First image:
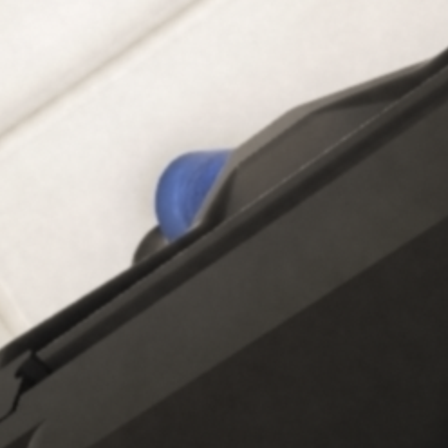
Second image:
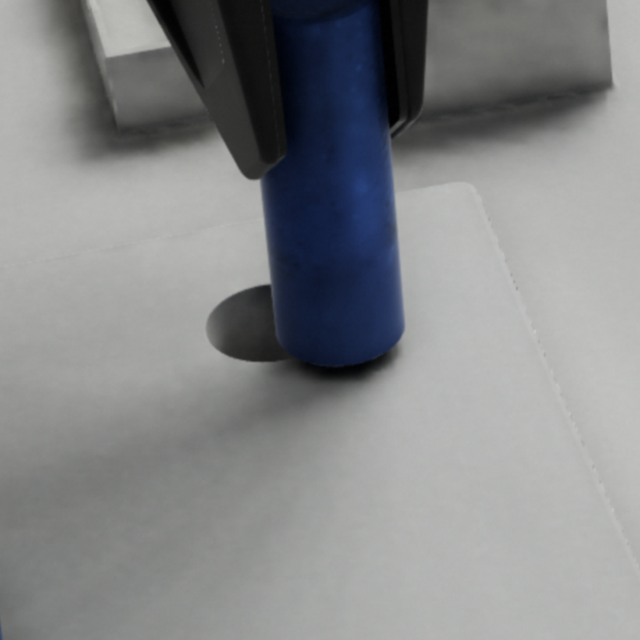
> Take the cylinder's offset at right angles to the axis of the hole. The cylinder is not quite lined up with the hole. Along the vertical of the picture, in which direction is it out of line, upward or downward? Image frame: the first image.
Upward
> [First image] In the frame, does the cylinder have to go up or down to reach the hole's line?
It has to go down in the frame.
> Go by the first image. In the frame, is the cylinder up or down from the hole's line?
It's up from the line in the frame.
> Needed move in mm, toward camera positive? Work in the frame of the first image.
1 mm
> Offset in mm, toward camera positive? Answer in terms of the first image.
-1 mm
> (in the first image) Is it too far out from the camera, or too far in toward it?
Too far out from the camera, 1 mm.
